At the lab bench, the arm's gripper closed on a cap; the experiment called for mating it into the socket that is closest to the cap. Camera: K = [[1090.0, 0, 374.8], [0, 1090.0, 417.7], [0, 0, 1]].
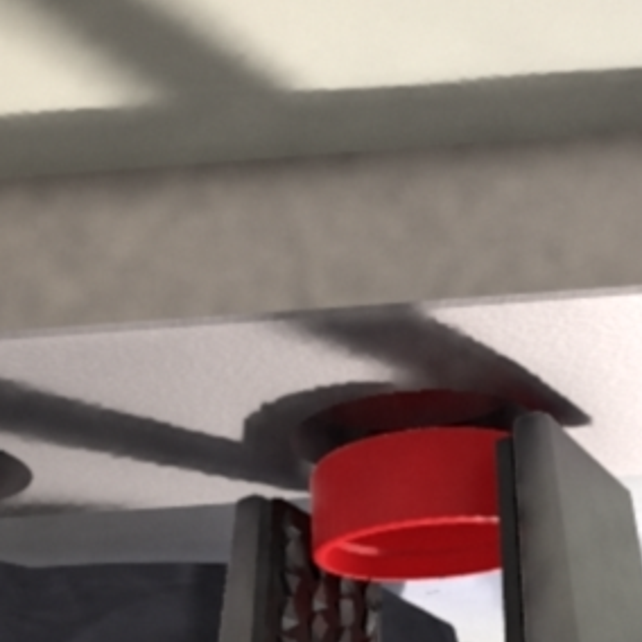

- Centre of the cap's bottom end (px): (428, 466)
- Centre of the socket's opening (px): (413, 437)
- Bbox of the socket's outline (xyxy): [290, 389, 536, 476]
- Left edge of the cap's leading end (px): (310, 475)
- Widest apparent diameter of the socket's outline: 247 px
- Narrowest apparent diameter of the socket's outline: 84 px
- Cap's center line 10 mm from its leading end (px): (434, 541)
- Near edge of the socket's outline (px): (409, 390)
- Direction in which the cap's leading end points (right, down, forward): [-0.06, -0.93, 0.36]
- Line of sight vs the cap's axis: 71°
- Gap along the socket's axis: 2.9 mm
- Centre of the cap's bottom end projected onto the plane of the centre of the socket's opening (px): (426, 445)
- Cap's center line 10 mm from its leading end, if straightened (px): (434, 542)

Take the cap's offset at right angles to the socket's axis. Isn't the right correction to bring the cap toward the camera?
Yes

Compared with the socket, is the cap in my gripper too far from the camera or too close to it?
It's too far from the camera.

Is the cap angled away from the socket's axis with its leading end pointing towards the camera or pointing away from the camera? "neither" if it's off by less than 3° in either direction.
neither
